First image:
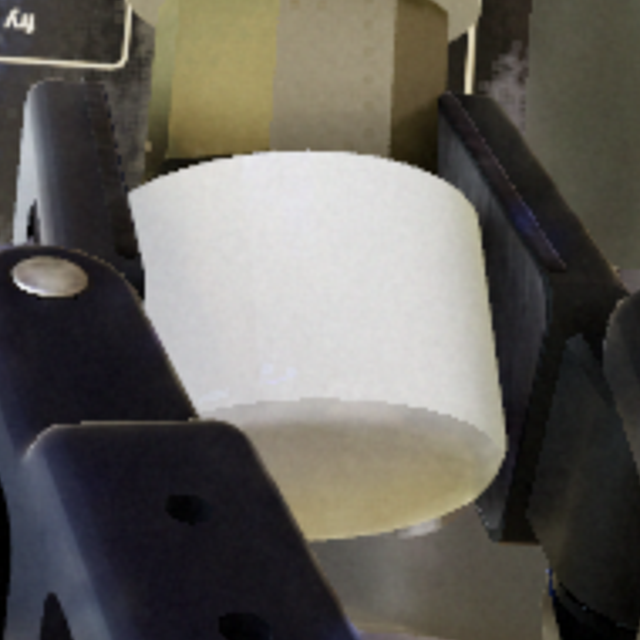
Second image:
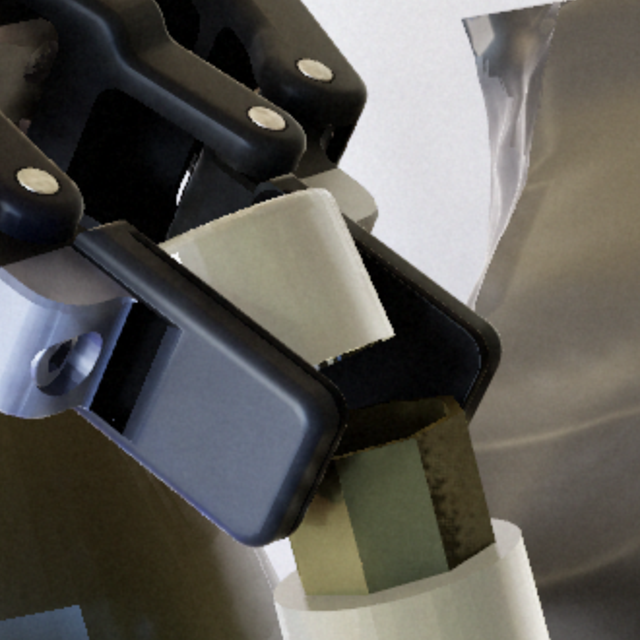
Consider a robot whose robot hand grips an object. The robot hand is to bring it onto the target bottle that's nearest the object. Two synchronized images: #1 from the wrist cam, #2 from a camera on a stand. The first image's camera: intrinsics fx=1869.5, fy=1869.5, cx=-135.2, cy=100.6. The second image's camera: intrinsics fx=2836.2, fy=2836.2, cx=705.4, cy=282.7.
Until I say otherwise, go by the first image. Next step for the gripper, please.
Tilt the object's back end 8 degrees left and 13 degrees to the far side, pivoting on its leading end. Shift the object 9.4 mm to the far side. Then slide it straight on.
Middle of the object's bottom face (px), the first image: (279, 246)
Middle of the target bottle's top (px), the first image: (288, 192)
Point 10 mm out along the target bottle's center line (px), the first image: (281, 305)
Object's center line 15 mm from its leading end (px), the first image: (295, 421)
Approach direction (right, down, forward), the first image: [0.13, -0.95, 0.29]
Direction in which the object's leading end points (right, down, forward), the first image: [0.04, -0.85, 0.52]
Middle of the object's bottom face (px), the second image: (276, 384)
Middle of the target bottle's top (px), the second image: (362, 428)
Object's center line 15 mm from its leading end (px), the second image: (228, 269)
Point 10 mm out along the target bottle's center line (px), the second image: (342, 349)
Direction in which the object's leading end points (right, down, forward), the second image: [0.39, 0.92, 0.00]
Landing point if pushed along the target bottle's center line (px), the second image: (291, 439)
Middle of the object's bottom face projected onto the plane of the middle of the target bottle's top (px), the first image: (285, 161)
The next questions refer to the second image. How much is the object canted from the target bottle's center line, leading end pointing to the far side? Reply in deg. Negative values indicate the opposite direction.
-13
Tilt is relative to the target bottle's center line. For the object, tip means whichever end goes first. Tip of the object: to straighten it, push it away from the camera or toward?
Away
